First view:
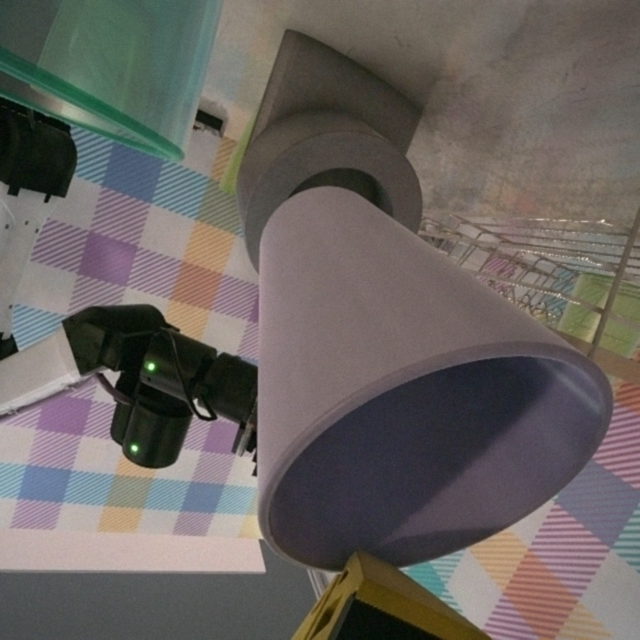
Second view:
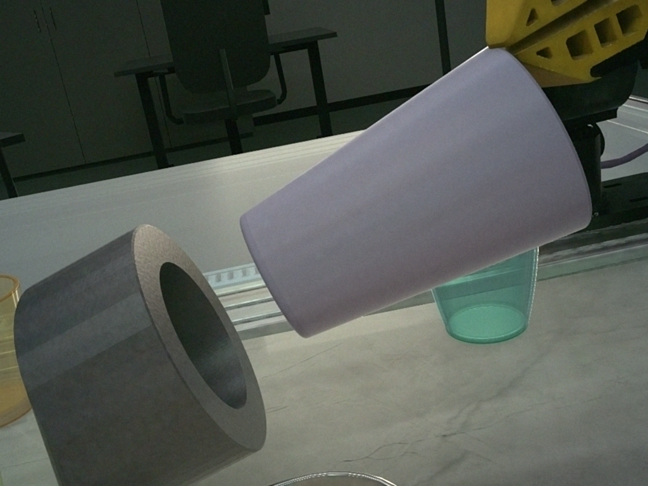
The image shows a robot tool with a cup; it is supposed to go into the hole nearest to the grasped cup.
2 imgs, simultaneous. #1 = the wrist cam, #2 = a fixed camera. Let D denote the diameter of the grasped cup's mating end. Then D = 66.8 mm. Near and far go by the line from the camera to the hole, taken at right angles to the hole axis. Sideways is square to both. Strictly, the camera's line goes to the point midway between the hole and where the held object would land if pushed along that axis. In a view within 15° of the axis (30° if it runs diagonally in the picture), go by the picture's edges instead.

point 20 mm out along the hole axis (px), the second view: (246, 311)
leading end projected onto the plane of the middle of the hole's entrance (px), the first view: (307, 218)
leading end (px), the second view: (272, 277)
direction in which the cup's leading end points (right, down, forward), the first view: [-0.22, -0.59, 0.78]
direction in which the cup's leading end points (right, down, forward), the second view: [-0.88, 0.47, 0.04]
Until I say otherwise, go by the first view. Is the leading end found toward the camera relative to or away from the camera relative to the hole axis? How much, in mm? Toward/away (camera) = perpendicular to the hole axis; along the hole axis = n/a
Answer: toward, 14.6 mm
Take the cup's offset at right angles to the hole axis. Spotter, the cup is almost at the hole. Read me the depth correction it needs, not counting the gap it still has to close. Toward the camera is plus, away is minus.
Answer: -14.6 mm
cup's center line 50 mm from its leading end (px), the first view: (350, 304)
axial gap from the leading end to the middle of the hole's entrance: 33.4 mm
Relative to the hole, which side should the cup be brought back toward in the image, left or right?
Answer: Right
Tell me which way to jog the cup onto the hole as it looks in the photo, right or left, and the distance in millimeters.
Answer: Right, 11.4 millimeters
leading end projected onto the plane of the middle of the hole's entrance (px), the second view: (206, 313)
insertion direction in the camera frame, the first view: [-0.24, -0.61, 0.76]
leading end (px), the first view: (322, 247)
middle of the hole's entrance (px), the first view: (336, 228)
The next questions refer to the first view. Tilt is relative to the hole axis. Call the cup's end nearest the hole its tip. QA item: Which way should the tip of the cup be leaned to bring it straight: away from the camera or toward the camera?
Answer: The tip should be leaned 2.0° toward the camera.
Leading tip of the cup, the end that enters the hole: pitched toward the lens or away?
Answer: Away
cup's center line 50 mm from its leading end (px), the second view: (373, 224)
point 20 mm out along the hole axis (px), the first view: (346, 245)
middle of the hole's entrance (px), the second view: (205, 334)
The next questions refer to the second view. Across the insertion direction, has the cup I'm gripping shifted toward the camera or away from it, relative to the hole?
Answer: It has shifted away from the camera.
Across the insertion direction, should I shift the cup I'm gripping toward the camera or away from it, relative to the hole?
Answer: I should shift it toward the camera.
